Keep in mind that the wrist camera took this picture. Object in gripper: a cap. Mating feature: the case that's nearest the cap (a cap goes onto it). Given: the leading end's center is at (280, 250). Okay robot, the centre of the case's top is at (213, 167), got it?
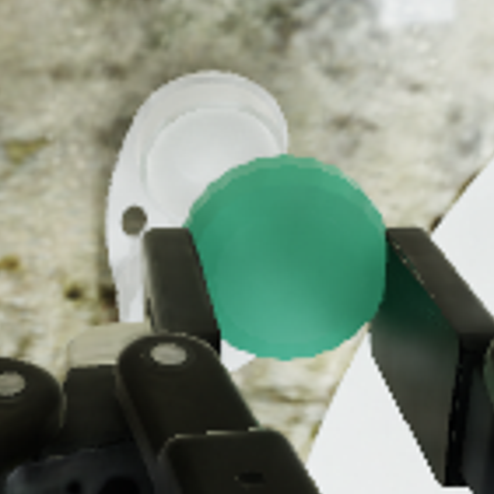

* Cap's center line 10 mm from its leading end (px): (289, 277)
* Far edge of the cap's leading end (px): (307, 338)
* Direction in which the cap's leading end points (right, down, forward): [0.07, -0.31, 0.95]
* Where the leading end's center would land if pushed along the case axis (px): (249, 158)
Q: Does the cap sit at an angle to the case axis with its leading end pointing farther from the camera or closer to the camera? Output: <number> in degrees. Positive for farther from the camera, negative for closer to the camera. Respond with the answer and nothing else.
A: 11
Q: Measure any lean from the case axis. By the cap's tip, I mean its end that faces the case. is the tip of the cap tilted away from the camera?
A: yes
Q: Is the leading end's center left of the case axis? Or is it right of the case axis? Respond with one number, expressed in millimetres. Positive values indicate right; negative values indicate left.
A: 6.5
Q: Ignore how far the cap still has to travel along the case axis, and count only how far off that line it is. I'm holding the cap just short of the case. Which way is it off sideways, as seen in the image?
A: Right.
